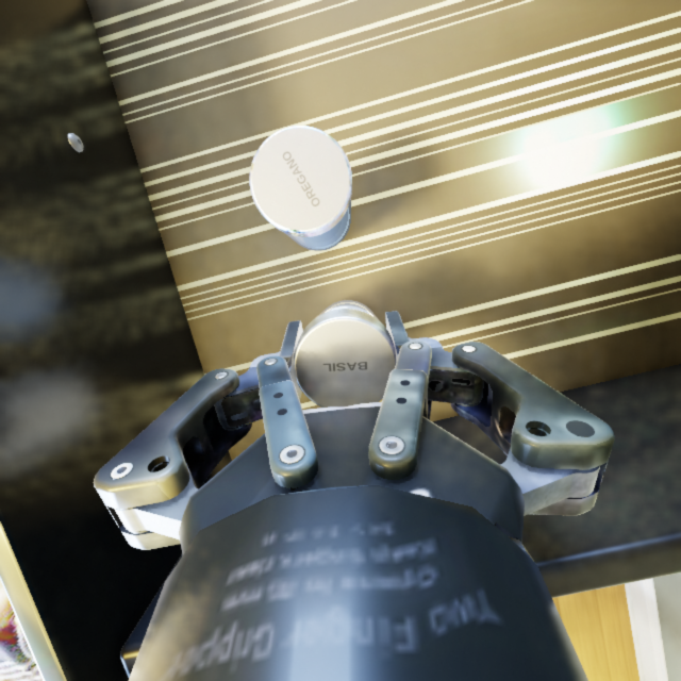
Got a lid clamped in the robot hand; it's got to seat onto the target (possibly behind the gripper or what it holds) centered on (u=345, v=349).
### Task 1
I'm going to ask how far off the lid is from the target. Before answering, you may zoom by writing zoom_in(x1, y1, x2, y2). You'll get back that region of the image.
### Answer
zoom_in(270, 280, 440, 450)
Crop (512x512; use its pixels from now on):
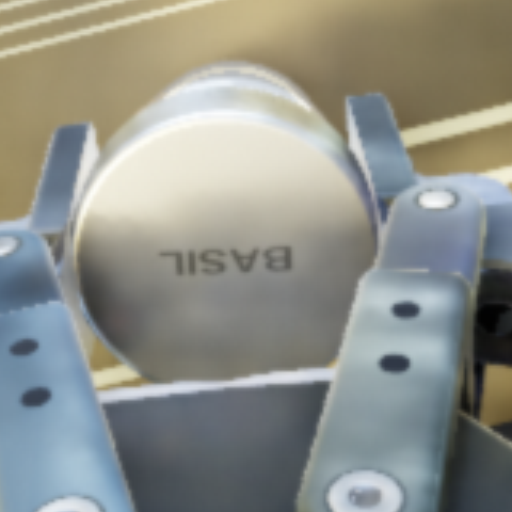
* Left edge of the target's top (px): [98, 210]
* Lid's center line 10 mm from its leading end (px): [225, 253]
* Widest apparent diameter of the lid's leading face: 294 px
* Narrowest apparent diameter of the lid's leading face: 271 px
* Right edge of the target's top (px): [357, 211]
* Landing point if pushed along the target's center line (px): [228, 210]
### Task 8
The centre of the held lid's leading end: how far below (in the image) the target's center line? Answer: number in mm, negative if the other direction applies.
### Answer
0.0
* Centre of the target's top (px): [227, 210]
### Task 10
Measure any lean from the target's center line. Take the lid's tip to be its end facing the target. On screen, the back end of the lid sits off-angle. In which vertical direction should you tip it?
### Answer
Up
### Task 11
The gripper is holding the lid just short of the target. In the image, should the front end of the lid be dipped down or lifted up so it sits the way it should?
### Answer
down
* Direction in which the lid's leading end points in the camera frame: [0.03, -0.35, 0.94]
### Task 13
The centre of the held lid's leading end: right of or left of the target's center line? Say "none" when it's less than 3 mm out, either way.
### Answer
none
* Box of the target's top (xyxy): [101, 83, 354, 333]
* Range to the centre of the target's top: 18.3 cm
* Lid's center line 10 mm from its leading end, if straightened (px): [225, 239]
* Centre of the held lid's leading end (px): [226, 226]
